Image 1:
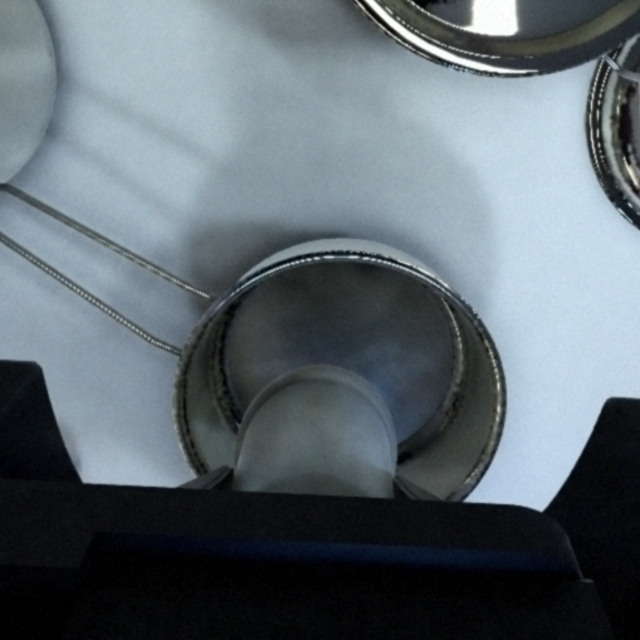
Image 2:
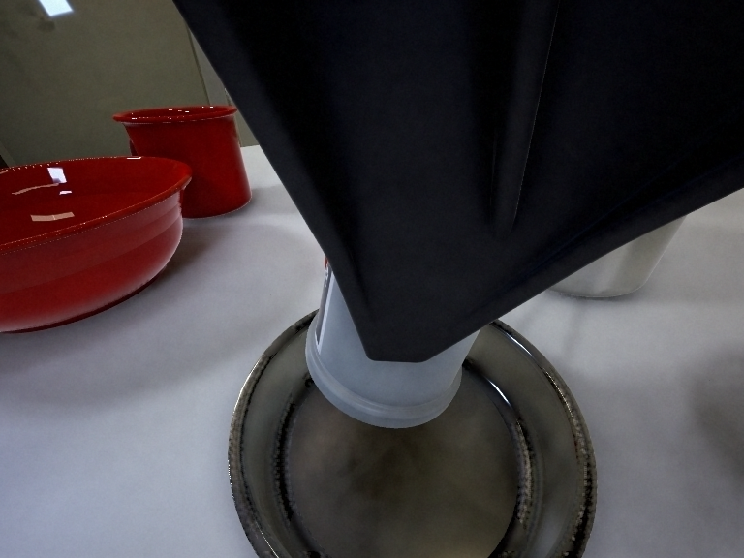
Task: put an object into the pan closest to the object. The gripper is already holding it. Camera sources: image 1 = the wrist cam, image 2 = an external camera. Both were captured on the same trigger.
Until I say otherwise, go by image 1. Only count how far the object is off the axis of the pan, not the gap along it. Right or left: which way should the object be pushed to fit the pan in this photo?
It should be pushed to the right.
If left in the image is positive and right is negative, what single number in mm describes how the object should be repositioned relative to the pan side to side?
-6.5 mm
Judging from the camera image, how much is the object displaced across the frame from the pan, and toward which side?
6.5 mm toward the left
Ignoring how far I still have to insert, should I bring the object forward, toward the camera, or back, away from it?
I should bring it forward.
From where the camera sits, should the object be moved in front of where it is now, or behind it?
in front
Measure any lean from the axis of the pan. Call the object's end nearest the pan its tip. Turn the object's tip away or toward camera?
toward
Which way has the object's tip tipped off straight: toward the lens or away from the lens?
Away from the lens, by 13°.
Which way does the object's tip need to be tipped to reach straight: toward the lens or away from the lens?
Toward the lens, by 13°.
